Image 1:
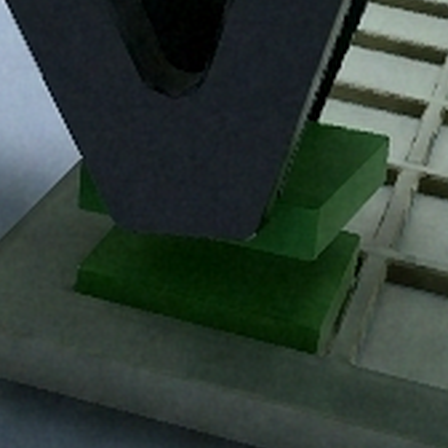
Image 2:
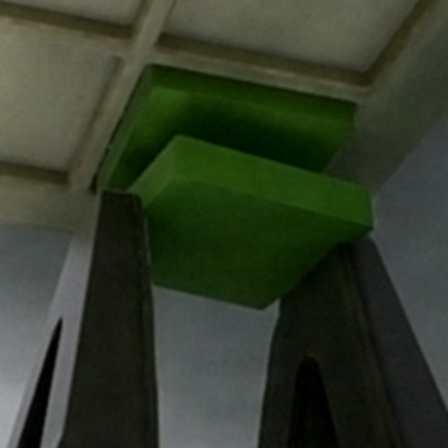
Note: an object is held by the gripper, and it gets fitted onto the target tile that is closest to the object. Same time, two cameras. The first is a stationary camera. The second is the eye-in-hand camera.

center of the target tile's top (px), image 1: (227,249)
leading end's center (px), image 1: (237,195)
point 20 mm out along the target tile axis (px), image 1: (257,70)
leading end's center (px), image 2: (223,211)
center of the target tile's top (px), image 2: (219,169)
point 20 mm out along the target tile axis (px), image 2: (228,311)
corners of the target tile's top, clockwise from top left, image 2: (152,86), (359,125), (273,239), (93,209)
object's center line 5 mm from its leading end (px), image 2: (224,248)
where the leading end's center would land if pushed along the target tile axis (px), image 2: (221,169)
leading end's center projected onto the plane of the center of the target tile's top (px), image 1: (228,250)
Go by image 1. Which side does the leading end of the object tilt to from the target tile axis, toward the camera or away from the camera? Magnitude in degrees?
toward, 1.5°
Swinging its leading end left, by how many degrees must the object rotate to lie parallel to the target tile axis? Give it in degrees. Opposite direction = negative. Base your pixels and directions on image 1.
4.5
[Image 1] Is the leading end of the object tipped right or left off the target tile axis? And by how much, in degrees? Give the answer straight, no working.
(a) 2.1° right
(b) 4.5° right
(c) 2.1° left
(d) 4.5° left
b
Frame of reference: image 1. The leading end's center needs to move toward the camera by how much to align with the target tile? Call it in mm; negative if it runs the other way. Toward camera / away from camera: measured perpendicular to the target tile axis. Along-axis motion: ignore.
-0.2
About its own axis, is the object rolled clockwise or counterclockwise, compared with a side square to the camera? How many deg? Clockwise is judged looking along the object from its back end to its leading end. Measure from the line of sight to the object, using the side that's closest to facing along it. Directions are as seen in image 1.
clockwise, 19.6°
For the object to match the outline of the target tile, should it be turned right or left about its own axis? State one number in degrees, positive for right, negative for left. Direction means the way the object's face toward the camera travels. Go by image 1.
7.7
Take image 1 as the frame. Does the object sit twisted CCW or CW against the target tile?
It sits twisted 7.7° CW.
